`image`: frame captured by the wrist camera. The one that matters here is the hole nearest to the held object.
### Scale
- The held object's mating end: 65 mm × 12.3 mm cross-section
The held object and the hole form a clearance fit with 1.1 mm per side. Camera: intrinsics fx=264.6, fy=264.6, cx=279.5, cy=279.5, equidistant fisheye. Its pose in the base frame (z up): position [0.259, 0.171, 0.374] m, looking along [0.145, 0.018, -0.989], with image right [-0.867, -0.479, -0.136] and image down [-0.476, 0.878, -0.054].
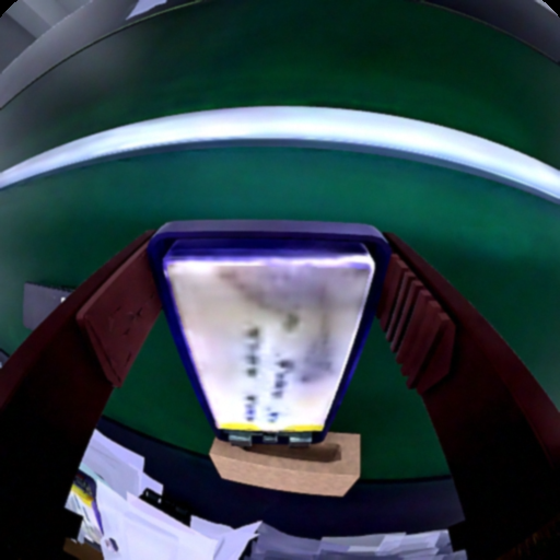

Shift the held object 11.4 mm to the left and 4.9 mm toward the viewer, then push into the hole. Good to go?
No. That move goes the wrong way. Tilt the held object's rear end 6.2 degrees away from the viewer, pivoting on its leading end. Twist it 9.9 degrees clockwise, as seen from its rear end. Move the held object 11.4 mm to the right and 4.9 mm toward the viewer. Then guide it straight in.
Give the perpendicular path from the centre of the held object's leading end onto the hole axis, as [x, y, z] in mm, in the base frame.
[-11.7, -3.1, 2.7]
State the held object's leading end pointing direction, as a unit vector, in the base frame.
[-0.28, 0.74, -0.62]
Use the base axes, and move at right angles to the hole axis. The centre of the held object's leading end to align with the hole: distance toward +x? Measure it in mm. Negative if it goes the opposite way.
-11.7
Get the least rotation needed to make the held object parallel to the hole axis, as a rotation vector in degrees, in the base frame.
[5, 3, 1]
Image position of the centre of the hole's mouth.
[288, 448]
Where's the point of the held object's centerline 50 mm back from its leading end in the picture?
[269, 404]
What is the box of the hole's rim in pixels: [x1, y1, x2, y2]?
[234, 430, 341, 462]
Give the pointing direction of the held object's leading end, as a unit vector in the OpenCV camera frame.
[-0.02, 0.81, 0.58]
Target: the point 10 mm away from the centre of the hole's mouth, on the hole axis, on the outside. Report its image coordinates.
[288, 441]
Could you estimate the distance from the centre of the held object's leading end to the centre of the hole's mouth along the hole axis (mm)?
2.3 mm
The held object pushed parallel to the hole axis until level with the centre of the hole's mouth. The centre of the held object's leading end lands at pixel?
[270, 441]
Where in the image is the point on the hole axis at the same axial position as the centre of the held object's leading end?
[288, 446]
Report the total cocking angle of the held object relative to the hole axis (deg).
6.2 degrees
